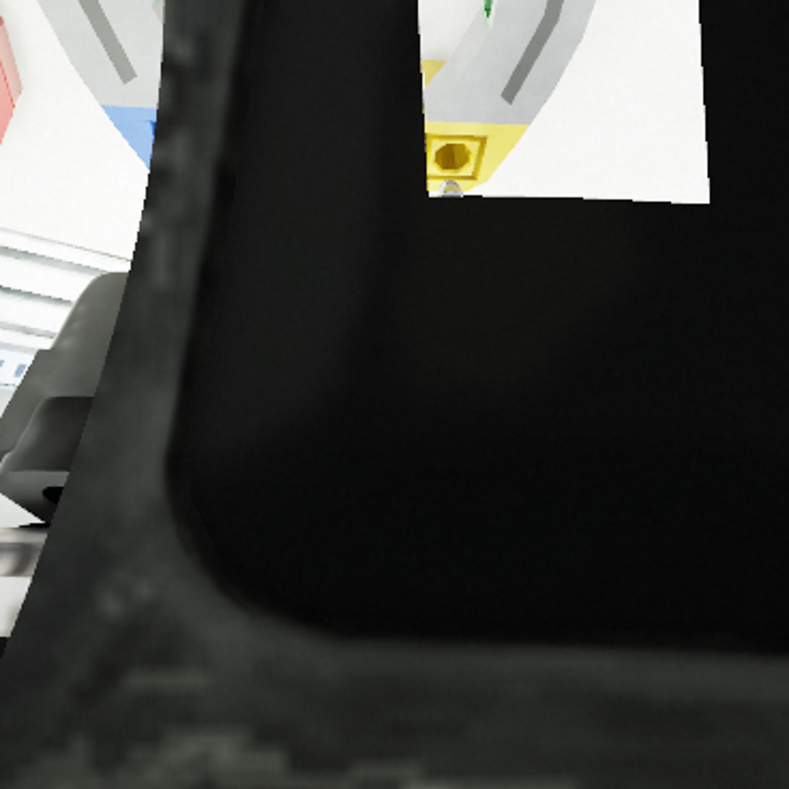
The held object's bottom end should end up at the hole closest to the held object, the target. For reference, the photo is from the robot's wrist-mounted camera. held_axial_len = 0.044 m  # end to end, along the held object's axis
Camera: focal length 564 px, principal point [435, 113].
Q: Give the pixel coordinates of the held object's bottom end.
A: [449, 185]

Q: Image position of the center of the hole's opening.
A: [452, 158]

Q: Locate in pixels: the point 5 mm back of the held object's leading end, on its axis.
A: [450, 194]

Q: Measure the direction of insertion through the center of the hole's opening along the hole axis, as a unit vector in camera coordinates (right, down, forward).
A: [-0.09, -0.61, 0.79]

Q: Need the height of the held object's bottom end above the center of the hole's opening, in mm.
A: 7.3

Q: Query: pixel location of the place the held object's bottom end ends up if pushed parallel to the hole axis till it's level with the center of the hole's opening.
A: [447, 169]

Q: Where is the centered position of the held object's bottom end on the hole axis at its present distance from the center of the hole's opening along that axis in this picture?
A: [455, 173]

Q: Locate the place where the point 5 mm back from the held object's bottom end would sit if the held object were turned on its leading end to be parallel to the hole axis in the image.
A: [451, 196]

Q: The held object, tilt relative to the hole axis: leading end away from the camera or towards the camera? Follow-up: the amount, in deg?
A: Hard to tell from this view: probably between 2° towards and 33° away. A closer look or another angle would help.

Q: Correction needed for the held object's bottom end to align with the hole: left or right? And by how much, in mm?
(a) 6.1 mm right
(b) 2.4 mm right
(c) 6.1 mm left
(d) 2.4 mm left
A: b

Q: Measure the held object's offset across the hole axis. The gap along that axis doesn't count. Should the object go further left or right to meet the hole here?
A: right

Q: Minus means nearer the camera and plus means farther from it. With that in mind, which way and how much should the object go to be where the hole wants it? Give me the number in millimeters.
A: -4.7 mm
